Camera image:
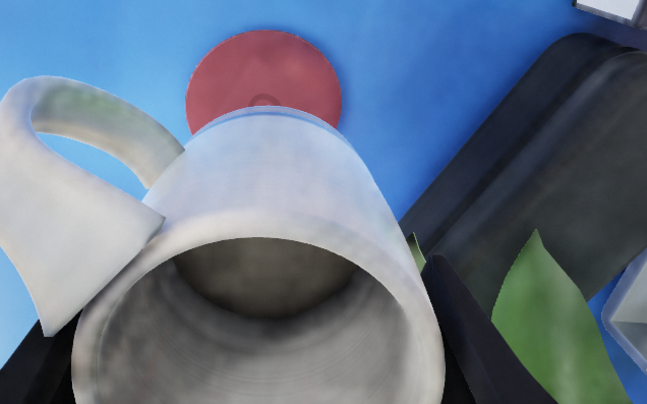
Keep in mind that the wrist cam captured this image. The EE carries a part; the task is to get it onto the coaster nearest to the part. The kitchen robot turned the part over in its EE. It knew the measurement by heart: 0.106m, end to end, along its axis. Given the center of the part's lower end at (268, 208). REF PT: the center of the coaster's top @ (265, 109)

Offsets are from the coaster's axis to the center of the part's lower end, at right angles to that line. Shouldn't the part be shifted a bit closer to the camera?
No

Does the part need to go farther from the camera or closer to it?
Farther from the camera, by 1.0 mm.

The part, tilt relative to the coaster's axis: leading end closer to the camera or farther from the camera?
Farther

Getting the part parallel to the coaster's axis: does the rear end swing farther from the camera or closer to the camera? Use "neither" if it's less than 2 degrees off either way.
Farther
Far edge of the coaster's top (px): (277, 176)
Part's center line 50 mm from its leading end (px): (268, 268)
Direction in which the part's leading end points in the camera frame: [-0.04, -0.26, 0.97]
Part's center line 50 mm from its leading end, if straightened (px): (282, 299)
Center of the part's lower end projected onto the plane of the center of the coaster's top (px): (252, 109)
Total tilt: 14 degrees
